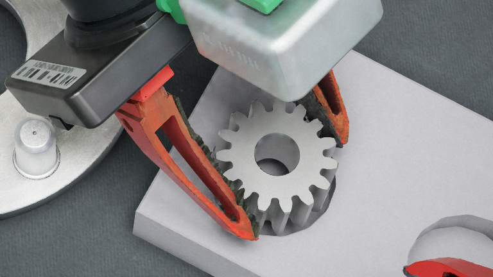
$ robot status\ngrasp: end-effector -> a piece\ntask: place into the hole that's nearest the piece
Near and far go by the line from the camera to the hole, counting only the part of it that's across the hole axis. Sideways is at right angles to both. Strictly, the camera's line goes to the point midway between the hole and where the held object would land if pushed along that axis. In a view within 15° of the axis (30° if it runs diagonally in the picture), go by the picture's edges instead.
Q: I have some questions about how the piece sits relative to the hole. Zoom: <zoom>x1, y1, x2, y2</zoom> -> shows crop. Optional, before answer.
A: <zoom>170, 37, 410, 277</zoom>
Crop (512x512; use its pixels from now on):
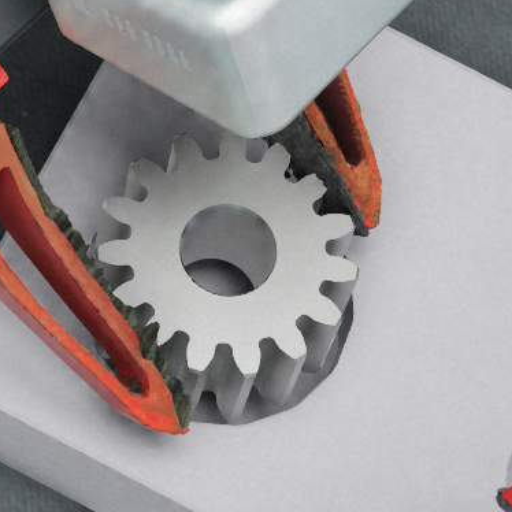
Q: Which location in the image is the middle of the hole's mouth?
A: x=218, y=293
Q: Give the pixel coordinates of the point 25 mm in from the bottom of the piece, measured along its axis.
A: x=228, y=250
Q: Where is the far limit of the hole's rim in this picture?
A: x=266, y=176
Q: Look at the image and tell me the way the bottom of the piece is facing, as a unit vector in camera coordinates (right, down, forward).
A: [-0.09, 0.35, 0.93]
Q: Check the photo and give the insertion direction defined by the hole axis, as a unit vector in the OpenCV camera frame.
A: [-0.12, 0.35, 0.93]
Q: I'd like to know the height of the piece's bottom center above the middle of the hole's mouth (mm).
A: 0.9 mm
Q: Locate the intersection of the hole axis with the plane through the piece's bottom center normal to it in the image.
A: x=219, y=291
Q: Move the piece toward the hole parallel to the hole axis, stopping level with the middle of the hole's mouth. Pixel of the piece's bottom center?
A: x=211, y=303
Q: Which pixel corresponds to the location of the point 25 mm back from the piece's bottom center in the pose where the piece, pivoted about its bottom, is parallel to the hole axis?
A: x=232, y=251
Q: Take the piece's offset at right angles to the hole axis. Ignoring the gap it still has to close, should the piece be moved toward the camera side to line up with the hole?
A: No
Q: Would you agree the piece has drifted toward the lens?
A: Yes
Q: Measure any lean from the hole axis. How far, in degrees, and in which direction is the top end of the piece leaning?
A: 2° to the left
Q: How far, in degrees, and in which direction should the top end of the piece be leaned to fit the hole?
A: 2° to the right
